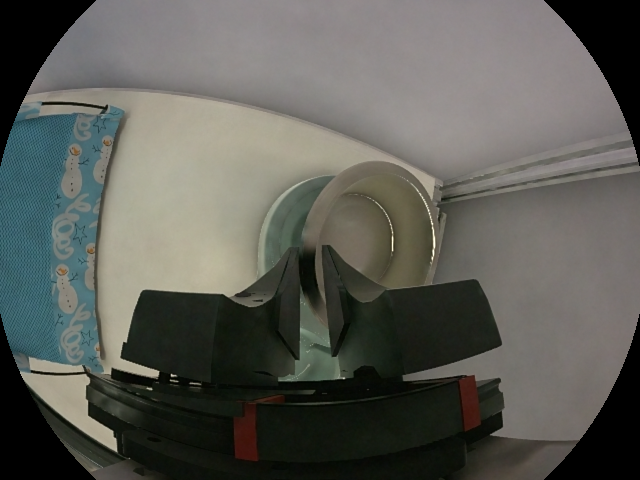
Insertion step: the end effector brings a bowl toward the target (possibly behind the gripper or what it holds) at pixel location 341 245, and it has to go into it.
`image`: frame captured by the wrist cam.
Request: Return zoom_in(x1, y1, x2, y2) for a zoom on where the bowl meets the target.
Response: zoom_in(210, 180, 430, 400)
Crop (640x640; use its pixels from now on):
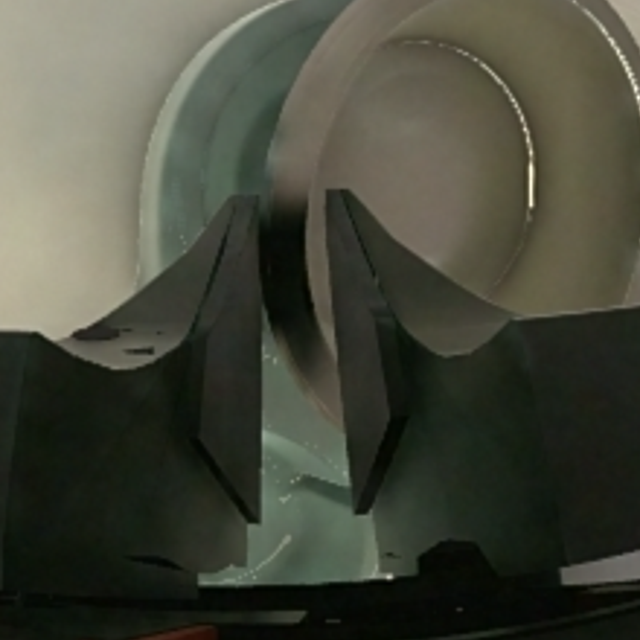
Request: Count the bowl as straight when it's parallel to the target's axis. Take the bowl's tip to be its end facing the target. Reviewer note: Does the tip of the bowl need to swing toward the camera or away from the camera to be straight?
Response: The tip needs to swing 14° away from the camera.
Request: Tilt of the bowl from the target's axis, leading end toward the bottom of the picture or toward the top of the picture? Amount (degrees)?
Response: 5° up
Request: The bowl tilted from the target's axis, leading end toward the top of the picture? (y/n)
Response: Yes
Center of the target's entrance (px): (382, 191)
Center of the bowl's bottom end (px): (419, 194)
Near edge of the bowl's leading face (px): (272, 182)
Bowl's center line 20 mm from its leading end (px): (460, 204)
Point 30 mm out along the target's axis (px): (413, 194)
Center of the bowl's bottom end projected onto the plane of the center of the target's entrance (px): (385, 191)
